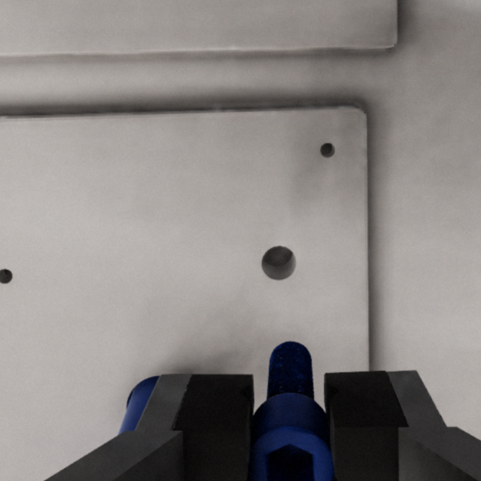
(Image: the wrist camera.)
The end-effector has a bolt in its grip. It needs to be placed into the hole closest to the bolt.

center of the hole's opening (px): [279, 263]
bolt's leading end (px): [290, 359]
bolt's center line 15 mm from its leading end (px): [290, 408]
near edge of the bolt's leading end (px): [287, 339]
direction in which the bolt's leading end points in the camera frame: [0.03, -0.09, 1.00]
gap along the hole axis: 34.9 mm
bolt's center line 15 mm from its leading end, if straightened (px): [298, 409]
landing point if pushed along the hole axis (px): [279, 287]
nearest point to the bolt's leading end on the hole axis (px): [290, 328]

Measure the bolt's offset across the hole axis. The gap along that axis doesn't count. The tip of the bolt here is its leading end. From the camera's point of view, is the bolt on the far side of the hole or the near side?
The far side

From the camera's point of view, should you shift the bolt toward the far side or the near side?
The near side

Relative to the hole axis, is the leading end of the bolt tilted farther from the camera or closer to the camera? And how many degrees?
1° farther
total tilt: 5°
